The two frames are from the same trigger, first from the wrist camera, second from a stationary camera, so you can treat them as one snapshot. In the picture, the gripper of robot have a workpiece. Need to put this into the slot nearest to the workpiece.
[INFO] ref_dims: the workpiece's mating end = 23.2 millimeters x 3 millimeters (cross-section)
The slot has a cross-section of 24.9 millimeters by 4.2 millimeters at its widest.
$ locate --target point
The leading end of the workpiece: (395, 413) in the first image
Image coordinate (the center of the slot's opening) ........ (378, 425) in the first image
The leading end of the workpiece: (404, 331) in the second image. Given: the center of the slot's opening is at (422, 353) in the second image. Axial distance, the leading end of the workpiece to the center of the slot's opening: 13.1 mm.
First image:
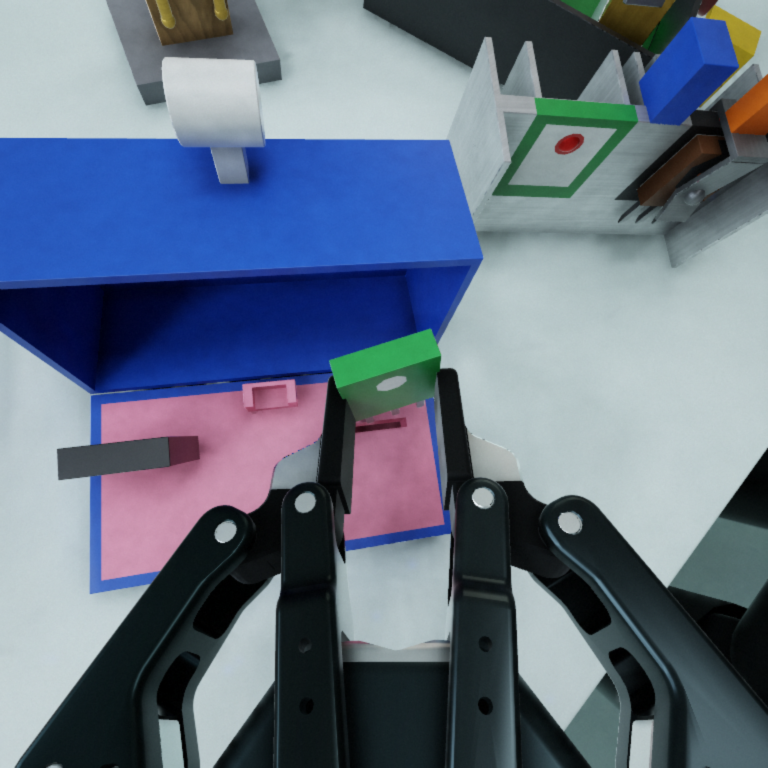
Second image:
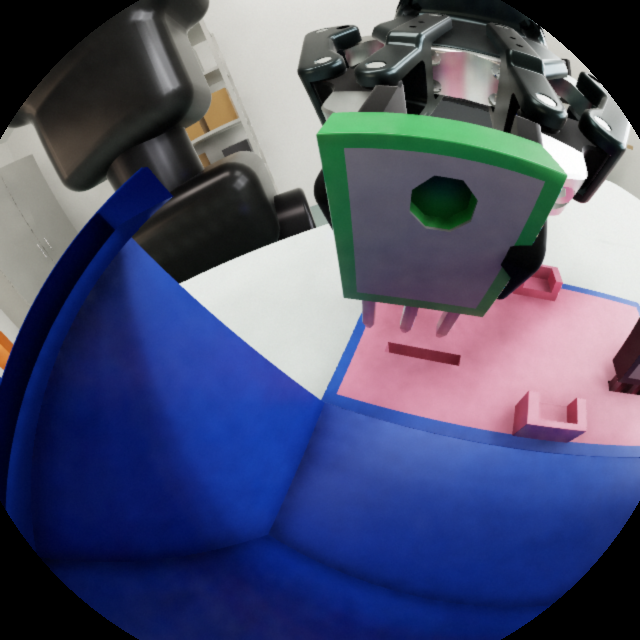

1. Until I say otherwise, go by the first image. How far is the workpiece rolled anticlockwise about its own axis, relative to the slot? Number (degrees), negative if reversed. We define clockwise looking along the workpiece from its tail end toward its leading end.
9.1
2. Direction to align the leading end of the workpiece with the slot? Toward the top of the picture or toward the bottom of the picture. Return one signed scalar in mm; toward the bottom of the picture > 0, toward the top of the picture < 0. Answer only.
3
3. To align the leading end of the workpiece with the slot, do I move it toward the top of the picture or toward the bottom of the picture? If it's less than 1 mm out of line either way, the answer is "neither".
down
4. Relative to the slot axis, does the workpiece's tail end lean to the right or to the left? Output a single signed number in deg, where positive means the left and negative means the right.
13.2
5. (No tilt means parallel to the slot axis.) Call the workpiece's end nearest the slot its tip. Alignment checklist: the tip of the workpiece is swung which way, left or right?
right
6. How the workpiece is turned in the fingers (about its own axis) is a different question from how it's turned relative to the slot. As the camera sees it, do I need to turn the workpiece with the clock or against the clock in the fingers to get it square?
with
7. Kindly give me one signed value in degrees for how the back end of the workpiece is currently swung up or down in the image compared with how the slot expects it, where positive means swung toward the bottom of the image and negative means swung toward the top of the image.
-7.9°
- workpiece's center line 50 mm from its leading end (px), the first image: (385, 363)
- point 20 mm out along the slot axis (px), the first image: (385, 418)
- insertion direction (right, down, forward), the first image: [-0.15, 0.22, 0.96]
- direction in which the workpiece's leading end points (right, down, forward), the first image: [0.08, 0.35, 0.93]
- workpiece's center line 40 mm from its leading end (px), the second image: (434, 214)
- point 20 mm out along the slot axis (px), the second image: (425, 311)
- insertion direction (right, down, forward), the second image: [0.28, 0.65, 0.71]
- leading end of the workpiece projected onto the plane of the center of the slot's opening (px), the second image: (404, 356)
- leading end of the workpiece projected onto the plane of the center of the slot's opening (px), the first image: (389, 418)
